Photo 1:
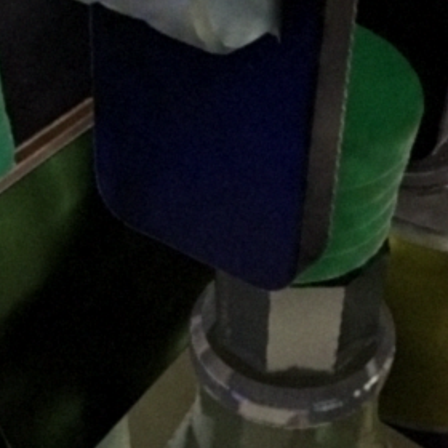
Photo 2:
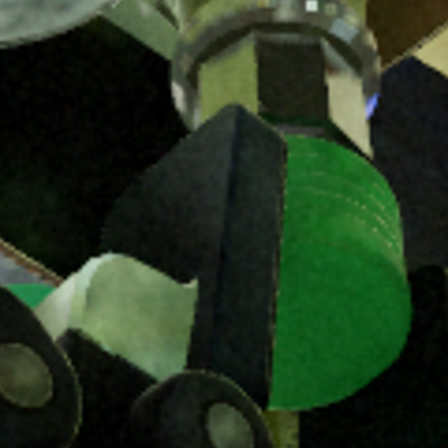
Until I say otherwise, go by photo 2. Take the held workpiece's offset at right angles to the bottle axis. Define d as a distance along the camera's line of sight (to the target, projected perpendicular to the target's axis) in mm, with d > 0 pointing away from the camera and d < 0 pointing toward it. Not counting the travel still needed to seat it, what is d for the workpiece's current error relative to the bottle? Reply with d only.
3.7
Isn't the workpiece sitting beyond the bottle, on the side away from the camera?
Yes
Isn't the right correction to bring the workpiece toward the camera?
Yes
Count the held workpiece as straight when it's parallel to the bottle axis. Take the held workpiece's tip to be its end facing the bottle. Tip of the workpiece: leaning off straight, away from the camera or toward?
Away
